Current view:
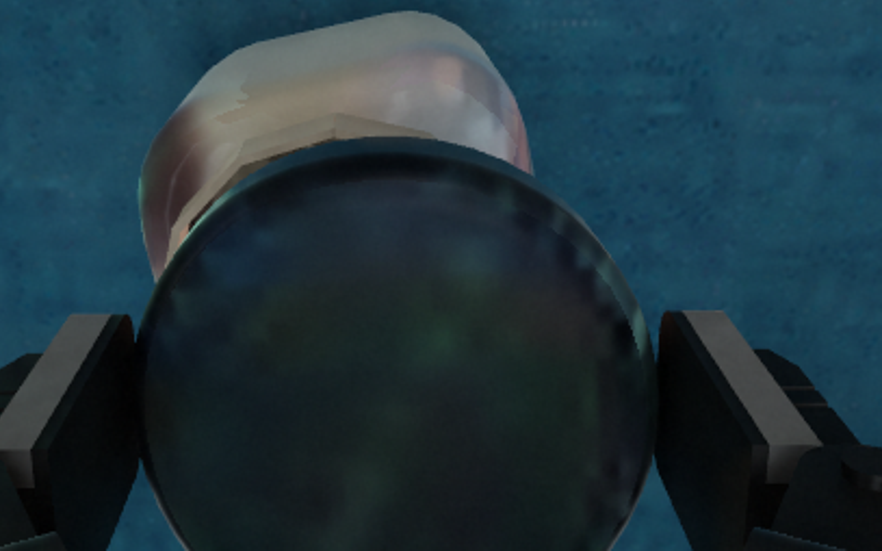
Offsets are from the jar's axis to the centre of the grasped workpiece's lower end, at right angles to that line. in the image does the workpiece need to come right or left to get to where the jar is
left

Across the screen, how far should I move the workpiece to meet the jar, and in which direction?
7.5 mm to the left

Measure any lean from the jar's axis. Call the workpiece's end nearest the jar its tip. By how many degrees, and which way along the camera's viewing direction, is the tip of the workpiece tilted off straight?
2° away from the camera

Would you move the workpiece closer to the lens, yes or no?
No

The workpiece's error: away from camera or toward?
Toward the camera.
